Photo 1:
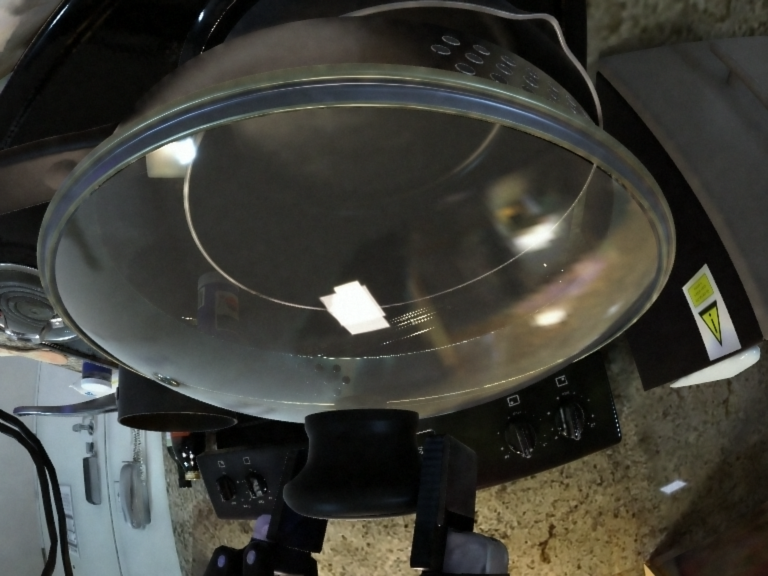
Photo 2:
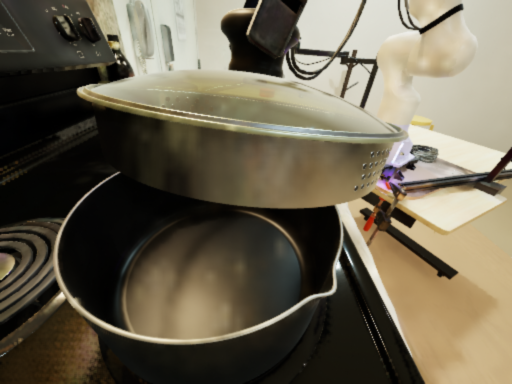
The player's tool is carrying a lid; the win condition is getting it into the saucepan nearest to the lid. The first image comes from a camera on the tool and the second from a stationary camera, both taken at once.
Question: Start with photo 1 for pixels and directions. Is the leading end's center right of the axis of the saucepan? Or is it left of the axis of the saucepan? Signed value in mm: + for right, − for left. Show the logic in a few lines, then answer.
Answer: Leading end at (356, 280), saucepan at (411, 212)
Gap along the axis ≈ 38.5 mm
Pushed straight in, it lands at (341, 205)
Its miss has a component of 65.3 px left
Scale that way ≈ 2.19 px/mm
Offset = 65.3 / 2.19 = 29.8 mm
So: -29.8
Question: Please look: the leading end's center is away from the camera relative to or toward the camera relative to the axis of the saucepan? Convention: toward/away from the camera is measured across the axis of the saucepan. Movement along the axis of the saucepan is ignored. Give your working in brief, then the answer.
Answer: Photo 1: leading end at (356, 280), saucepan at (411, 212)
Photo 2: leading end at (247, 145), saucepan at (215, 199)
Let g be the gap along the axis, d the offset away from photo 1's camera, and s the offset to the right in photo 1
s ≈ -29.9 mm
In photo 1 it looks 17.9 mm out along the axis: 0.8 g + 0.6 d + 0.06 s = 17.9
In photo 2 it looks 28.9 mm across the axis (right is positive): -0.92 d - 0.4 s = 28.9
Solving: g = 38.4 mm, d = -18.4 mm
So: toward
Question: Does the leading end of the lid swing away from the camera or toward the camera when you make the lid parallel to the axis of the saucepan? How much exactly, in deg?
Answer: toward, 2 degrees
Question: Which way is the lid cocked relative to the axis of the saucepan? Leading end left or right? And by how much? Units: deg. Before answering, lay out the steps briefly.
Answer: Leading end at (356, 280)
50 mm back along its center line: (361, 412)
If it were straight, that would be at (384, 410)
The difference has a component of 22.1 px left
At about 2.97 px/mm, that's 22.1 / 2.97 = 7.4 mm
Its back end leans asin(7.4 / 50) = 9° that way, so its leading end points right
So: right, 9 degrees
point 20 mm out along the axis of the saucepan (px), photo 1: (422, 246)
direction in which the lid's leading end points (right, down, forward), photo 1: [-0.06, -0.88, 0.47]
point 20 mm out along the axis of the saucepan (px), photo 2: (214, 178)
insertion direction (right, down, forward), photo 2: [-0.07, 0.82, 0.57]
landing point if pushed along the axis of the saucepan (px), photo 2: (245, 184)
